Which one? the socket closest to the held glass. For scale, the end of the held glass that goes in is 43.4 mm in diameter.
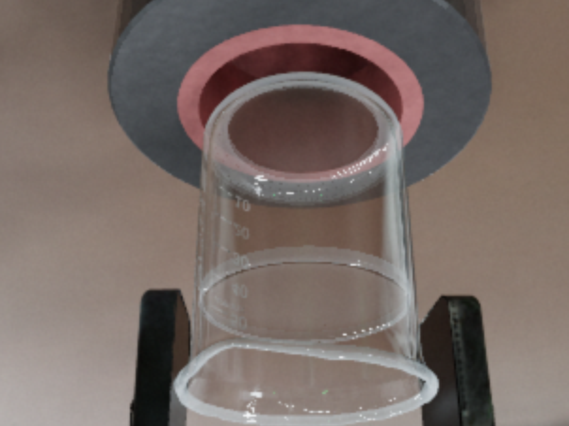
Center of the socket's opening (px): (300, 116)
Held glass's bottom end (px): (303, 131)
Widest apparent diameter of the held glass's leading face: 182 px
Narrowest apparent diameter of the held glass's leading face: 115 px
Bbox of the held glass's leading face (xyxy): [212, 66, 394, 182]
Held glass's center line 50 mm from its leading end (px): (305, 344)
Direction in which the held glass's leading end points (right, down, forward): [-0.02, -0.92, 0.40]
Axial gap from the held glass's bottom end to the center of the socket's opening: 2.3 mm
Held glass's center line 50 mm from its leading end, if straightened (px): (304, 346)
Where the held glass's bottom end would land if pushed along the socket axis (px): (303, 122)

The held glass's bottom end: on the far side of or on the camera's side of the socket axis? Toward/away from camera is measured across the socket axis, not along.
Far side

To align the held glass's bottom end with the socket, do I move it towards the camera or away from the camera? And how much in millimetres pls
Towards, 2.0 mm
